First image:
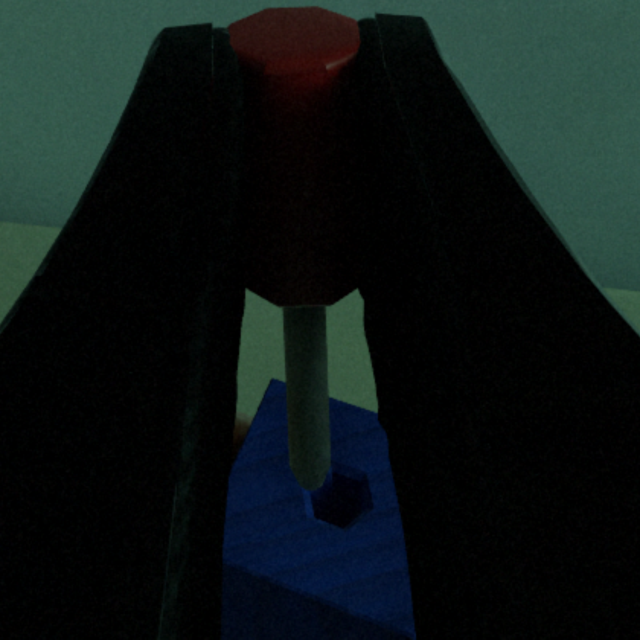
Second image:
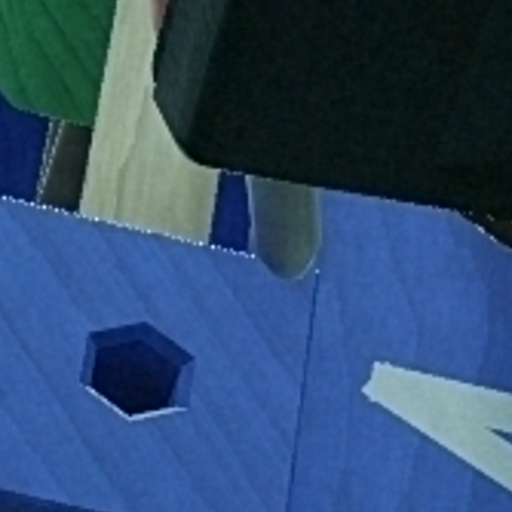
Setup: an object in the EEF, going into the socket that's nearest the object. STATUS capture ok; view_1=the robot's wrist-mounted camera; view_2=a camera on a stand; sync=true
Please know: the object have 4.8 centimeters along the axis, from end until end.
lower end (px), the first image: [310, 484]
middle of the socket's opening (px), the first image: [337, 494]
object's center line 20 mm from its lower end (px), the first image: [304, 307]
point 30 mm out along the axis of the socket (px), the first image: [327, 314]
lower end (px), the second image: [290, 268]
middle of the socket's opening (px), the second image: [137, 369]
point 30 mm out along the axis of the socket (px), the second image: [241, 64]
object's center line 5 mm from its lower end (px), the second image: [285, 221]
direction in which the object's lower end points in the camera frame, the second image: [0.06, 0.63, 0.77]
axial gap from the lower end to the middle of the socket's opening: 13.0 mm
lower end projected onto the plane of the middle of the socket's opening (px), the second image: [243, 393]
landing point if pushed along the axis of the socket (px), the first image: [316, 556]
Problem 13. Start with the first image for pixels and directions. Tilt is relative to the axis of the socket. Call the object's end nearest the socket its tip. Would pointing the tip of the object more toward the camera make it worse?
Yes
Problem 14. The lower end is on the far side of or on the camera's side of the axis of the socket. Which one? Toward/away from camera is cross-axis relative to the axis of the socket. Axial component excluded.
camera's side
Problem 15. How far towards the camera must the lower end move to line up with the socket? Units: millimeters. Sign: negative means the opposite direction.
-6.5
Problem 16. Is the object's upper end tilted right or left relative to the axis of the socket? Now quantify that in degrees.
1° right
